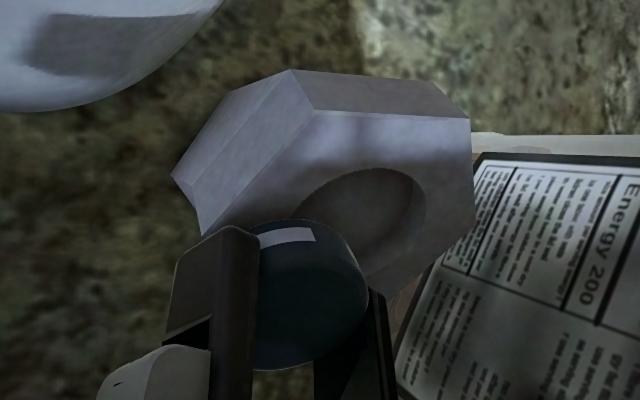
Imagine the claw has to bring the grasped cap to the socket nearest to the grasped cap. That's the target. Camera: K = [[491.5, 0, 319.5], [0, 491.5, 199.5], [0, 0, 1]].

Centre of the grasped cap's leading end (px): x=278, y=278
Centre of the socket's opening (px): x=356, y=231
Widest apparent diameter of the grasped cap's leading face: 156 px
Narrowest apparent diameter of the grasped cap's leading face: 106 px
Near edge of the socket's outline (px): x=338, y=176
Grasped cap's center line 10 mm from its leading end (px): x=288, y=308
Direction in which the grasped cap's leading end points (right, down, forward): [-0.28, -0.59, 0.76]
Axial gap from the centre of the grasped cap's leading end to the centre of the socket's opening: 4.2 mm
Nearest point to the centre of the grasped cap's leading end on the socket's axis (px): x=362, y=242
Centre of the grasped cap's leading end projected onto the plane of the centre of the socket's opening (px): x=274, y=266
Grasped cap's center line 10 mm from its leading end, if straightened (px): x=289, y=309

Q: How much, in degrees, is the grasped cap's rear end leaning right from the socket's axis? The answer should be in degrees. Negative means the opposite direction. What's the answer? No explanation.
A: -1

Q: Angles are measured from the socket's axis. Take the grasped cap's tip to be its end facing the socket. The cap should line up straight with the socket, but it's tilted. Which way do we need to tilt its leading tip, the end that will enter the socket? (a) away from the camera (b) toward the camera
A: b
